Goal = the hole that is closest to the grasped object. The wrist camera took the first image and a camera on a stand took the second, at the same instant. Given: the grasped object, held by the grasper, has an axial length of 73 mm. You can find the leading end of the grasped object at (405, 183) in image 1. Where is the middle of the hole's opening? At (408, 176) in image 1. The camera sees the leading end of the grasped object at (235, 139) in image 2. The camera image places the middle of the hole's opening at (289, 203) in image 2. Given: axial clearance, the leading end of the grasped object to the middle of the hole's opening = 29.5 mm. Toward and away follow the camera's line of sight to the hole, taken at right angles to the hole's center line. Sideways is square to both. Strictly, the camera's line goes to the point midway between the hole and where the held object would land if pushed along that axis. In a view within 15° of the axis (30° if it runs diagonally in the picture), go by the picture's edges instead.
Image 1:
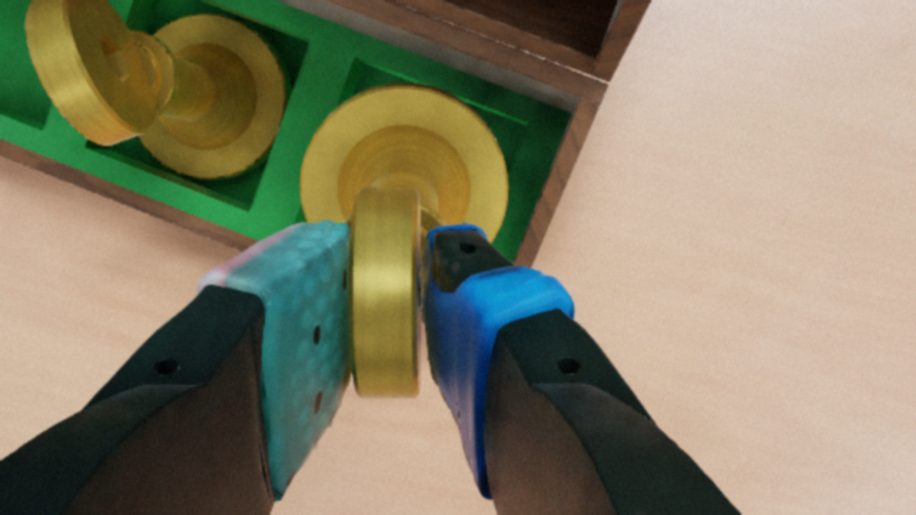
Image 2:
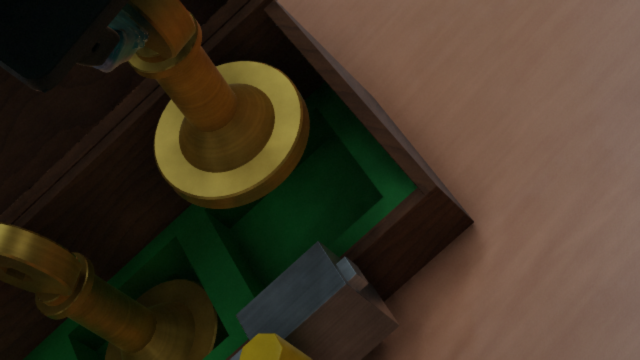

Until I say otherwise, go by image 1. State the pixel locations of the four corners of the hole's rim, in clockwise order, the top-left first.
(354, 55), (529, 122), (461, 296), (290, 229)
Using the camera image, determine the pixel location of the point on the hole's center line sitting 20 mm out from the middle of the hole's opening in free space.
(394, 175)
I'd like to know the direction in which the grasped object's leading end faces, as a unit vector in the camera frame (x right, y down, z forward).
[-0.02, -0.33, 0.95]
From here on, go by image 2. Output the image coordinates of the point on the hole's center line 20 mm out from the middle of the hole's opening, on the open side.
(245, 167)
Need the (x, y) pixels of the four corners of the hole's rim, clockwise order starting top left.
(203, 209), (316, 106), (384, 197), (259, 308)
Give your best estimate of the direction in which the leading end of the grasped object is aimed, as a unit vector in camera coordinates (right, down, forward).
[0.32, 0.47, 0.82]
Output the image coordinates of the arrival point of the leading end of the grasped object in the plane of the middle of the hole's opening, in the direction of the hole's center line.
(300, 194)
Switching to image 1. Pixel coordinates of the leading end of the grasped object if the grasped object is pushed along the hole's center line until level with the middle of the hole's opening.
(423, 184)
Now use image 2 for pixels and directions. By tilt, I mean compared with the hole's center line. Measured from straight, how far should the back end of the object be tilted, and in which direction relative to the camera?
13°, away from the camera
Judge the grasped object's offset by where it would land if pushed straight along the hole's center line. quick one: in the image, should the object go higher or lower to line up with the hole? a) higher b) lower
b
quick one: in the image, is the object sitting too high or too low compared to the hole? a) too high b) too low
a
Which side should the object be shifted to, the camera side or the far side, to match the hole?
The far side, 1.1 mm.
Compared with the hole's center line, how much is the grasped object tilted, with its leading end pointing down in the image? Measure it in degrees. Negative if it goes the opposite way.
8
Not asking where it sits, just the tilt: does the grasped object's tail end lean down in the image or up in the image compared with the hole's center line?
Up
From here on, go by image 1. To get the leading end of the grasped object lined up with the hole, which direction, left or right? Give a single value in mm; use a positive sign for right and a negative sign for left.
-3.7
